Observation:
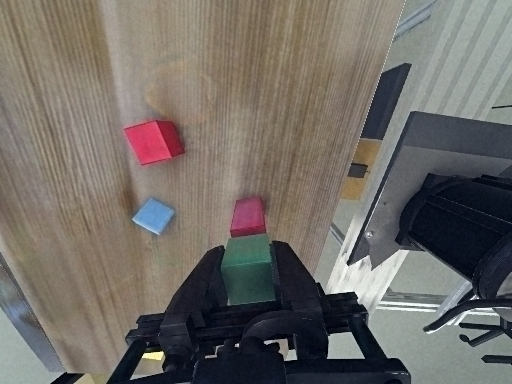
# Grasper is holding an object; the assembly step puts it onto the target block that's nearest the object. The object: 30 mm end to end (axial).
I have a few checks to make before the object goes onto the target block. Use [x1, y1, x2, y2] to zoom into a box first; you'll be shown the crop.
[190, 200, 300, 310]
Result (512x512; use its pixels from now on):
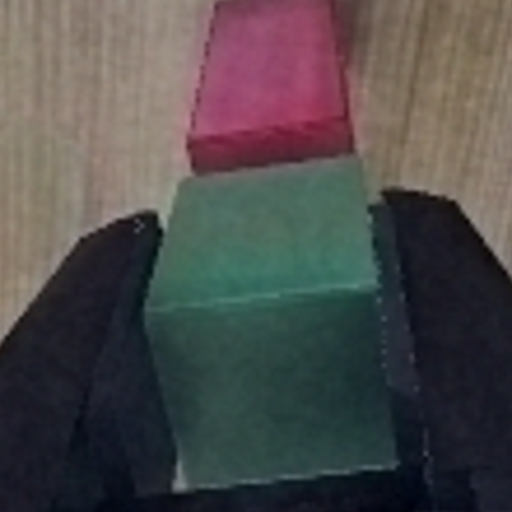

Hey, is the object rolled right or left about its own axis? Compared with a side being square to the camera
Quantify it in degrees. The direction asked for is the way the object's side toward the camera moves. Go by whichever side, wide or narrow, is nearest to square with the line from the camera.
left, 11°

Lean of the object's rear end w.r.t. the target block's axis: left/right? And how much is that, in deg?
left, 1°

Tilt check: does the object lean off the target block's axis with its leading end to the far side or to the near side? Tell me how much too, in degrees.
far side, 5°

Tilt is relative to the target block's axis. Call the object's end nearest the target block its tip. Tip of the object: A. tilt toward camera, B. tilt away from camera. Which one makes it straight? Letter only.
A

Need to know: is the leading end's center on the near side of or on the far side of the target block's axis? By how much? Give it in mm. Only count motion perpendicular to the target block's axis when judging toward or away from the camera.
near side, 1.0 mm
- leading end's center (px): (283, 241)
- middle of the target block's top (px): (281, 201)
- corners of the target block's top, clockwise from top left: (182, 144), (352, 120), (372, 254), (216, 276)
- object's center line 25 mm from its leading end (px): (279, 364)
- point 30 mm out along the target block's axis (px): (280, 342)
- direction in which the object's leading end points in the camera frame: [-0.01, -0.29, 0.96]
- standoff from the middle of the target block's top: 11.1 mm
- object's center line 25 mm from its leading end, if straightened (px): (283, 376)
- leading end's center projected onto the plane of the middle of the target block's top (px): (283, 197)
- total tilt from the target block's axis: 5°
